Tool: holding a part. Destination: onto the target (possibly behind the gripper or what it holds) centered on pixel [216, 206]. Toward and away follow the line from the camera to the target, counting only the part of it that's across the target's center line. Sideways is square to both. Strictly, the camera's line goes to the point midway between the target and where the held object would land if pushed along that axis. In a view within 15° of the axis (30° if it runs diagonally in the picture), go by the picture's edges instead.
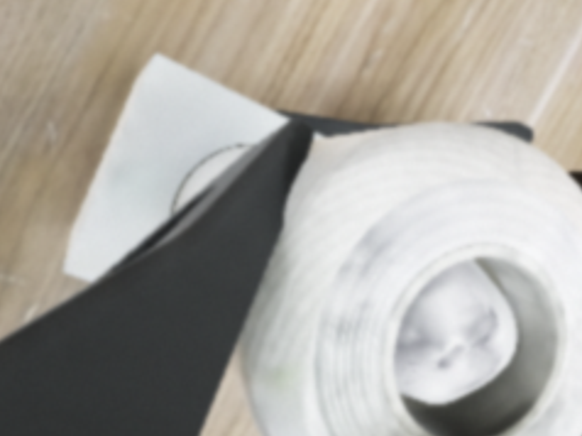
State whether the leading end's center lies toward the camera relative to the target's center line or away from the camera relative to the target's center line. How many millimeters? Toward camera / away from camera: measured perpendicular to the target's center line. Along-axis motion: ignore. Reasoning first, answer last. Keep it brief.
Leading end at (250, 225), target at (216, 206)
Gap along the axis ≈ 2.7 mm
Pushed straight on, it lands at (248, 224)
Its miss has a component of 36.2 px away from the camera
Scale that way ≈ 3.22 px/mm
Offset = 36.2 / 3.22 = 11.2 mm
Answer: away, 11.2 mm
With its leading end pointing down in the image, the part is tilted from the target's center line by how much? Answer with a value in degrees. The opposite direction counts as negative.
0
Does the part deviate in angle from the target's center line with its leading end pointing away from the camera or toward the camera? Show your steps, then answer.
If it were straight, the part would be seen about 19° from end-on
It's seen about 15° from end-on
Its back end leans 19 - 15 = 4° toward the camera, so its leading end points away from the camera
Answer: away
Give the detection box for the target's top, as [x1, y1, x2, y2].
[60, 50, 351, 342]
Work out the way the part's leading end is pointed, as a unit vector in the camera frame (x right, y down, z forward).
[-0.26, -0.10, 0.96]
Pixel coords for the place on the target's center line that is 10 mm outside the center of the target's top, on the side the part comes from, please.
(224, 211)
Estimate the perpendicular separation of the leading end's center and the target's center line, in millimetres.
11.2 mm
